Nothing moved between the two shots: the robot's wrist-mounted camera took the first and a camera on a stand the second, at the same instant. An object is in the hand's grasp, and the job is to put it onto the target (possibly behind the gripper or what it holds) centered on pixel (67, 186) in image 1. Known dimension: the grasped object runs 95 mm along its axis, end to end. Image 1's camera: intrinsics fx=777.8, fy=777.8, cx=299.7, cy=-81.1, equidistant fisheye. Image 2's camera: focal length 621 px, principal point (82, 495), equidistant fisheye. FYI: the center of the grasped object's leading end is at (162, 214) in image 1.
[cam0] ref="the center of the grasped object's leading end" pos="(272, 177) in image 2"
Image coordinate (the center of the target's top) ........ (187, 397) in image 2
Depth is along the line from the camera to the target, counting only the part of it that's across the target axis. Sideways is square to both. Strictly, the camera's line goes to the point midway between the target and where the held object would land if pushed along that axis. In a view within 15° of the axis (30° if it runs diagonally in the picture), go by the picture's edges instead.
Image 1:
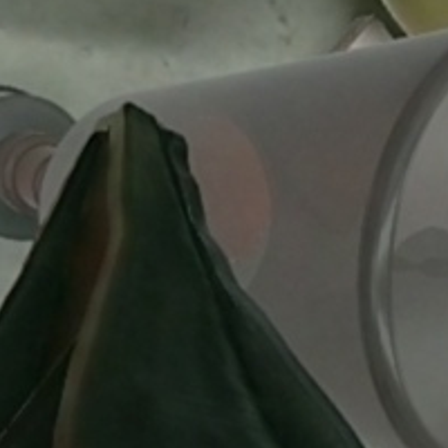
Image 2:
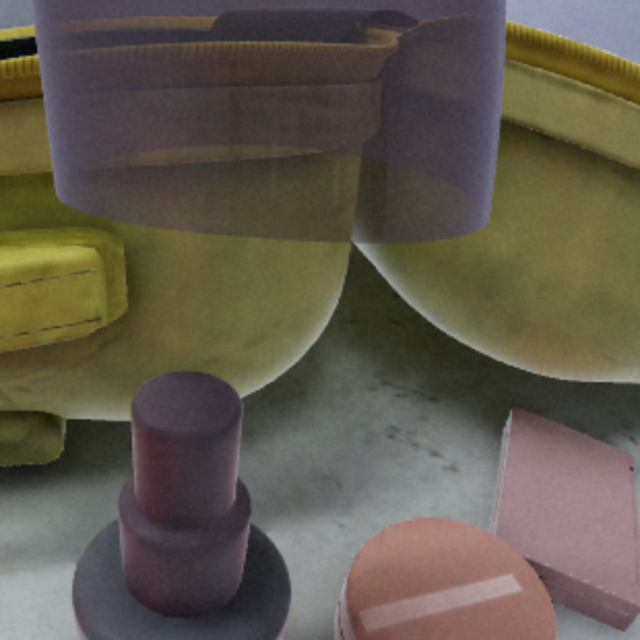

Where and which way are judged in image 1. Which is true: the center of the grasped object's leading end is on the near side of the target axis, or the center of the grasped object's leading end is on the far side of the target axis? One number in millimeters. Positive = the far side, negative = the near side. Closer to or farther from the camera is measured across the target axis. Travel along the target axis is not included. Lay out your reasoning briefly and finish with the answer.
Image 1: leading end at (162, 214), target at (67, 186)
Image 2: leading end at (272, 177), target at (187, 397)
Let g be the gap along the axis, d the offset away from image 1's camera, and s the offset downward in image 1
s ≈ -1.6 mm
In image 1 it looks 19.2 mm out along the axis: 0.31 g + 0.95 d + 0.01 s = 19.2
In image 2 it looks 26.0 mm out along the axis: 0.81 g - 0.02 d - 0.58 s = 26.0
Solving: g = 31.2 mm, d = 10.0 mm
Final answer: +10.0
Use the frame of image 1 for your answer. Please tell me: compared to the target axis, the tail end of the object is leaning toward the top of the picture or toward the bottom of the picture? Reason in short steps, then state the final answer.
Leading end at (162, 214)
50 mm back along its center line: (307, 235)
If it were straight, that would be at (305, 258)
The difference has a component of 22.9 px toward the top of the picture
At about 6.92 px/mm, that's 22.9 / 6.92 = 3.3 mm
Its tail end leans asin(3.3 / 50) = 4° that way, so its leading end points toward the bottom of the picture
Final answer: Up
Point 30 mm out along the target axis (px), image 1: (111, 204)
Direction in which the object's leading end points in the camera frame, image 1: [-0.56, 0.26, 0.79]
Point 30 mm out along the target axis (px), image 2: (185, 188)
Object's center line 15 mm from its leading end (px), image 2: (270, 51)
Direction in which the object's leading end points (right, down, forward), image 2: [0.10, 0.76, 0.65]
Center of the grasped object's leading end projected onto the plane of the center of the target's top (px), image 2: (258, 394)
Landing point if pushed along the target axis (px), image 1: (108, 195)
